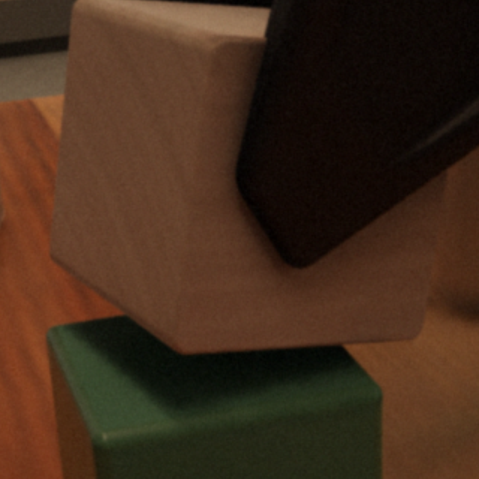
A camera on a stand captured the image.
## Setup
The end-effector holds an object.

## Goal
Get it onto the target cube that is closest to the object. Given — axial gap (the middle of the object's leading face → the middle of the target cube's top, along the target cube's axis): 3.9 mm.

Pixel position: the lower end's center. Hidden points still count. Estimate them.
[226, 301]
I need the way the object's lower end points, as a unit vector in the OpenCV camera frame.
[-0.11, 0.95, 0.30]
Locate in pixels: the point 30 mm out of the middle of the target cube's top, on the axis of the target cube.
[187, 73]
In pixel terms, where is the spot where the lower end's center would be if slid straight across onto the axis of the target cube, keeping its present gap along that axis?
[201, 319]
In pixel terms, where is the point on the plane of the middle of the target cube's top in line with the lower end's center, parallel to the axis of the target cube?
[228, 334]
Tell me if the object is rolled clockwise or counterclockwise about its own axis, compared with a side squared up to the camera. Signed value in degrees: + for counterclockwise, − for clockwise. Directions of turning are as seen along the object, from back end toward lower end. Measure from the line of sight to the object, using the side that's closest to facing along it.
33
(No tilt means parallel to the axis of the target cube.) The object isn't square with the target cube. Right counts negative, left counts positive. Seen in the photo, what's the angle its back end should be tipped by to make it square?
10°
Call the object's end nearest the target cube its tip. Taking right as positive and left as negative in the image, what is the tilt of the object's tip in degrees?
-10°
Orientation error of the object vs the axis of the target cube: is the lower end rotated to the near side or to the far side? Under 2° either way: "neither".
Near side
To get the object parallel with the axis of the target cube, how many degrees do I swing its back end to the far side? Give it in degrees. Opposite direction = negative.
-7
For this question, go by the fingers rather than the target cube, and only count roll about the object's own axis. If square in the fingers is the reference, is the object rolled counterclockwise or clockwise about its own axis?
Counterclockwise
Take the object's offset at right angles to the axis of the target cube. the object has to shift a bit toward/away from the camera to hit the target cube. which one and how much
toward, 4.3 mm
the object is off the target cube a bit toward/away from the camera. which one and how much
away, 4.3 mm
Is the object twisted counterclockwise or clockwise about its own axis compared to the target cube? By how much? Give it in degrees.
Counterclockwise, 13°
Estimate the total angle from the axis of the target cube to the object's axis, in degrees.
12°
